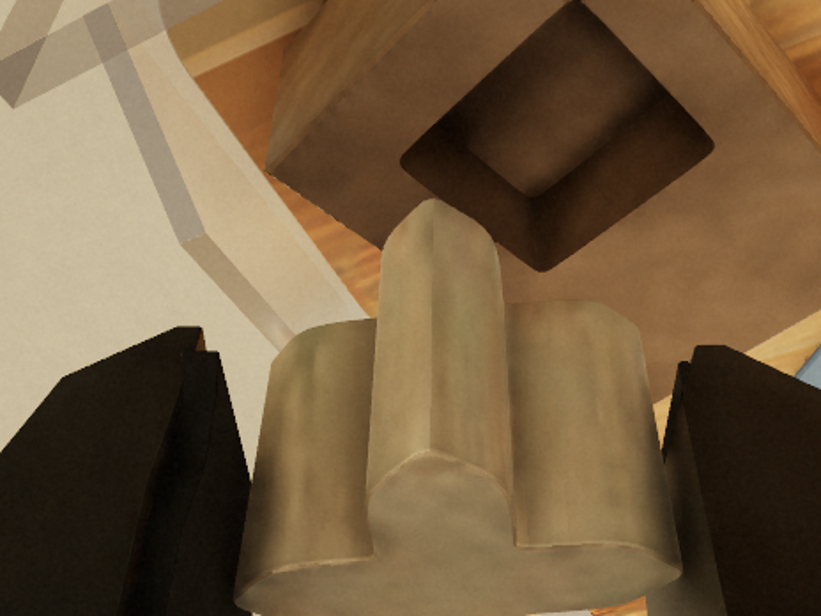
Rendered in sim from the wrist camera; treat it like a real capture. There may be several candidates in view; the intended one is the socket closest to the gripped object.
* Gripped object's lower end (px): x=451, y=347
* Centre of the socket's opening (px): x=556, y=154
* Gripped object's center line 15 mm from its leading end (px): x=451, y=484
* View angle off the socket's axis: 36.5°
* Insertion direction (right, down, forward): [-0.03, -0.79, 0.61]
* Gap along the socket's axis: 0.0286 m
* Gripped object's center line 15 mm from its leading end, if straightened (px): x=456, y=485
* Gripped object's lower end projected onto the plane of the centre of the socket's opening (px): x=443, y=155

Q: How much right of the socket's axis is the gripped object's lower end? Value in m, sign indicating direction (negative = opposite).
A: -0.0123

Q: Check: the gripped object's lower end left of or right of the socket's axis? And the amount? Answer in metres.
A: 0.0123 m left

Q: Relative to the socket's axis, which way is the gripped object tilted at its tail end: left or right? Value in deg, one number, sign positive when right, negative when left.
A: -1.3

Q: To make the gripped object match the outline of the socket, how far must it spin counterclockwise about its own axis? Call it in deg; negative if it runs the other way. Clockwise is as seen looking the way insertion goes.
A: -5.8

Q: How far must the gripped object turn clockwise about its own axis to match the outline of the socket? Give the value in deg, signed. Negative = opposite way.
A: +5.8

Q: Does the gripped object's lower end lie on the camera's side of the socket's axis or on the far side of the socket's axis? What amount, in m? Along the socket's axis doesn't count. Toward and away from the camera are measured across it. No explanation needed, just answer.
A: 0.0018 m to the camera's side

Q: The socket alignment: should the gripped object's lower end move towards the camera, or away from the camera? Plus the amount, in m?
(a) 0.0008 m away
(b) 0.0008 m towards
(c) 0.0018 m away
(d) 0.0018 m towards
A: c
